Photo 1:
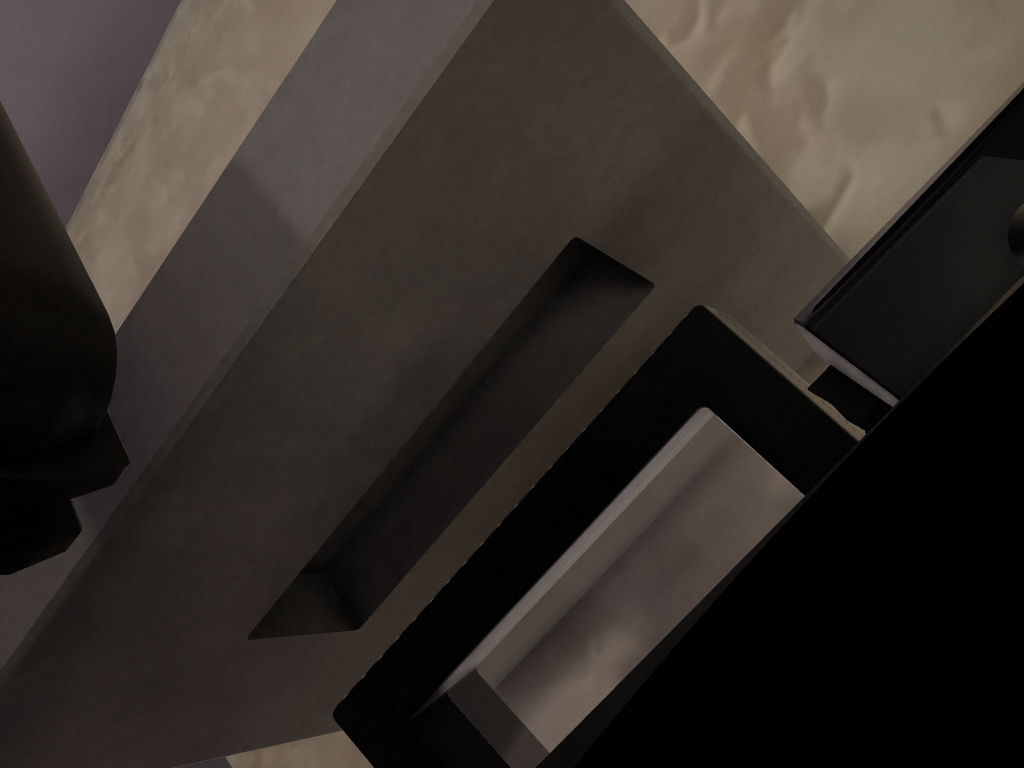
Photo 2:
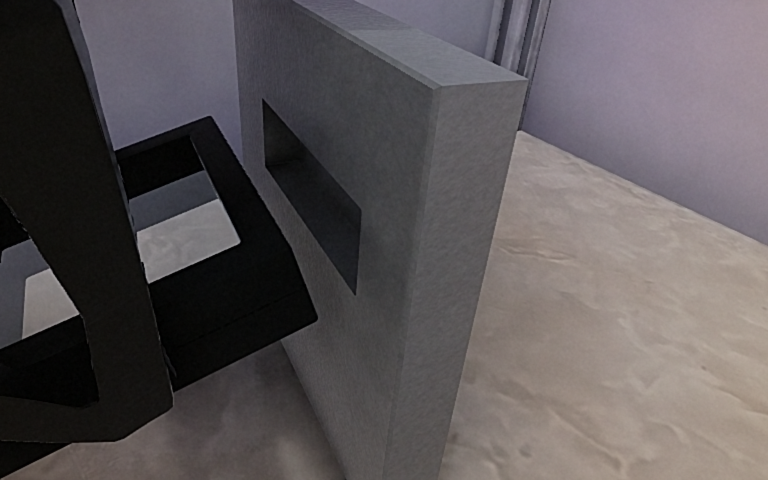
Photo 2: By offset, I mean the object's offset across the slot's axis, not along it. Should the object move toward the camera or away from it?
away
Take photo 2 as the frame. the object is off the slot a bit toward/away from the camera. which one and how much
toward, 2.9 mm
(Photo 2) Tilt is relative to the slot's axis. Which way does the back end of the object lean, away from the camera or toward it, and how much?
Away from the camera, 8.4 degrees.
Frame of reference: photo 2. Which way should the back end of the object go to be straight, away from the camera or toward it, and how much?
Toward the camera, 8.4 degrees.
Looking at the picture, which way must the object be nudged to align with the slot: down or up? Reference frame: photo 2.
Up
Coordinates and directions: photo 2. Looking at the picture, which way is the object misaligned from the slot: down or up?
Down
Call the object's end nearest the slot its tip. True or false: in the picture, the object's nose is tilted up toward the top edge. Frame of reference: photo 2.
True
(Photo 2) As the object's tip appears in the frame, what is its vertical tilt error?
Tip tilted up
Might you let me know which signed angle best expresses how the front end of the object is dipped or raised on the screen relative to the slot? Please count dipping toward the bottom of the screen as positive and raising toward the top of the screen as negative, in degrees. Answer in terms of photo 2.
-14.4°
